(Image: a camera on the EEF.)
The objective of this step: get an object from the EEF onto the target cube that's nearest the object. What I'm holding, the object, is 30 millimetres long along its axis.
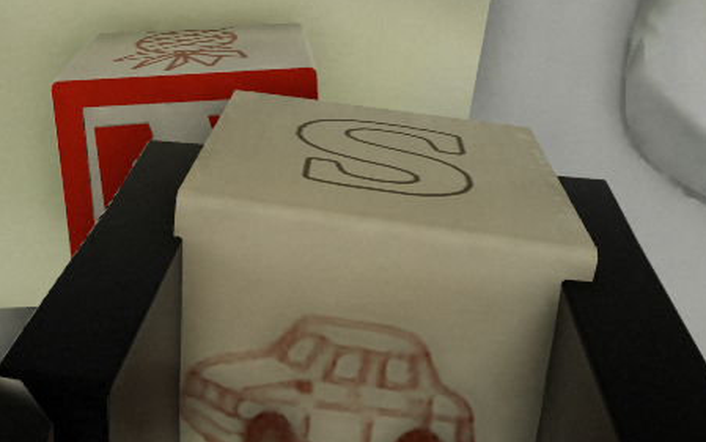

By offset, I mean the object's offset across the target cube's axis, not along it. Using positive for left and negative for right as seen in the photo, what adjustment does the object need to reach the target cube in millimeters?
+18.5 mm
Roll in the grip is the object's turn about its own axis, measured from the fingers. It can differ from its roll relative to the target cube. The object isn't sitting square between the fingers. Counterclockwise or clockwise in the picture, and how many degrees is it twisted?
Clockwise, 3°
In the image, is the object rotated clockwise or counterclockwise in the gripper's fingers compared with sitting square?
clockwise
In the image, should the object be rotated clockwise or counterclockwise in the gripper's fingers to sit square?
counterclockwise
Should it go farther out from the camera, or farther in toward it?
Farther in toward the camera, 2.8 mm.
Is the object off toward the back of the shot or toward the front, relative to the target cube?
Toward the back
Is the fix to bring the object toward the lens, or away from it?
Toward the lens, 2.8 mm.
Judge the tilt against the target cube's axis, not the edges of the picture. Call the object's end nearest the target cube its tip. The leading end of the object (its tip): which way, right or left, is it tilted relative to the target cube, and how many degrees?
Right, 7°
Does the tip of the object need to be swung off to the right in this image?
No.
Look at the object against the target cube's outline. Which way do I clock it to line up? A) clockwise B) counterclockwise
B
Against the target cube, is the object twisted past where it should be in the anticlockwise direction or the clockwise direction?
clockwise
